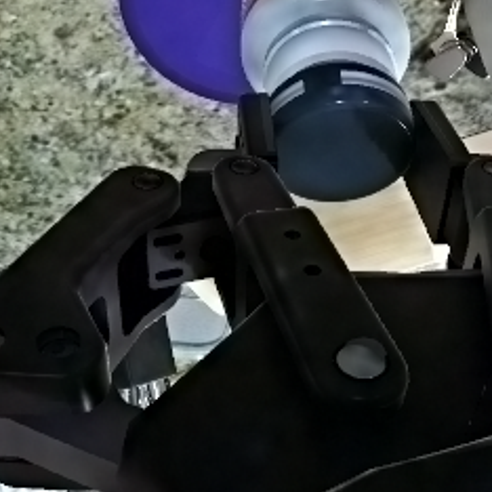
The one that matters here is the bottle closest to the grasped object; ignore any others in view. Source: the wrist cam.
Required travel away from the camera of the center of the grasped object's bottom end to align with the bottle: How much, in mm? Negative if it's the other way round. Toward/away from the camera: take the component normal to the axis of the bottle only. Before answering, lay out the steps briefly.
Leading end at (335, 117), bottle at (334, 106)
Gap along the axis ≈ 4.4 mm
Pushed straight on, it lands at (334, 106)
Its miss has a component of 0.1 px nearer to the camera
Scale that way ≈ 2.86 px/mm
Offset = 0.1 / 2.86 = 0.0 mm
Final answer: 0.0

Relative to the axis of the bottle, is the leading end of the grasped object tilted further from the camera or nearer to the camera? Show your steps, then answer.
Leading end at (335, 117)
10 mm back along its center line: (340, 145)
If it were straight, that would be at (339, 143)
The difference has a component of 2.3 px further from the camera
At about 2.88 px/mm, that's 2.3 / 2.88 = 0.8 mm
Its rear end leans asin(0.8 / 10) = 5° that way, so its leading end points nearer to the camera
Final answer: Nearer

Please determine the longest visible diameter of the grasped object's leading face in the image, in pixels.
148

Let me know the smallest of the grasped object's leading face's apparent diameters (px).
103

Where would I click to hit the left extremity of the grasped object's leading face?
(262, 127)

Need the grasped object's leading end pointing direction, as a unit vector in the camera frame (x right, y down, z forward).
[0.02, -0.73, 0.68]

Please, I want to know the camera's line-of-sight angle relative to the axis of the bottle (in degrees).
41

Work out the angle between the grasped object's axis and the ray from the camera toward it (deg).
46
